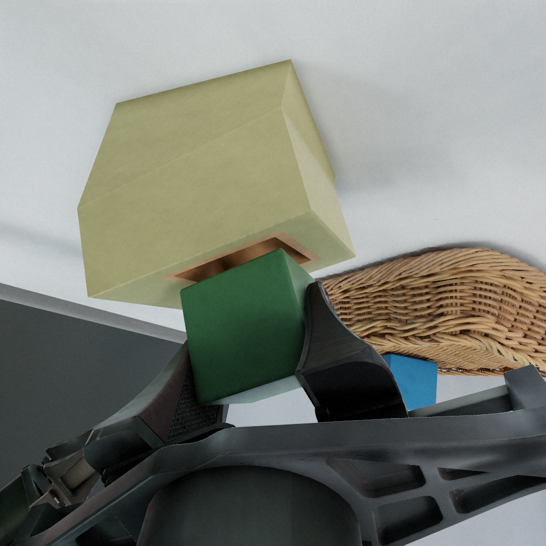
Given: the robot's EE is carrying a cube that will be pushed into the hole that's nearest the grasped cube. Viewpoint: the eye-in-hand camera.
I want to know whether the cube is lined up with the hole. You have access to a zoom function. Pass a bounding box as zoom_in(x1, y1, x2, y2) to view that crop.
zoom_in(150, 220, 380, 450)
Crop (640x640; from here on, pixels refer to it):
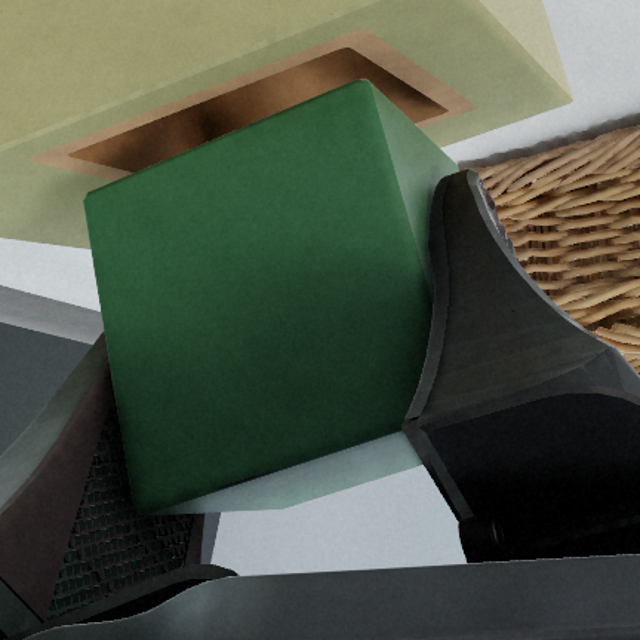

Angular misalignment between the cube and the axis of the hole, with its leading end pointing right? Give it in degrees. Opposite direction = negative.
-1
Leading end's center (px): (283, 175)
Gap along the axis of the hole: 0.9 cm
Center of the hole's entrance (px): (272, 131)

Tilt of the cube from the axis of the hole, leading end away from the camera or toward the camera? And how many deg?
7° away

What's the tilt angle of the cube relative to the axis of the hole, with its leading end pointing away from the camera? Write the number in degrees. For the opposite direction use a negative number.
7

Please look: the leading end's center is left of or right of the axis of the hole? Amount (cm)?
0.0 cm
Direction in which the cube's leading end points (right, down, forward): [-0.26, -0.89, 0.38]
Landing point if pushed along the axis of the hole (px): (272, 127)

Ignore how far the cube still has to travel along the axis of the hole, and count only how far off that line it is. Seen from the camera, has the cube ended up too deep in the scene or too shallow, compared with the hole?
Too shallow

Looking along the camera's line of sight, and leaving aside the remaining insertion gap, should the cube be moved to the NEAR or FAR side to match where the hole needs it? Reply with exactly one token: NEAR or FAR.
FAR

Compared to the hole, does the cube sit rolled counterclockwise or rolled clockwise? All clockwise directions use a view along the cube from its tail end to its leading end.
Clockwise

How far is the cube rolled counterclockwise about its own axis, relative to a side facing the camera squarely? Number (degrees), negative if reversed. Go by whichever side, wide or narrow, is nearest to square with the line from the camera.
19
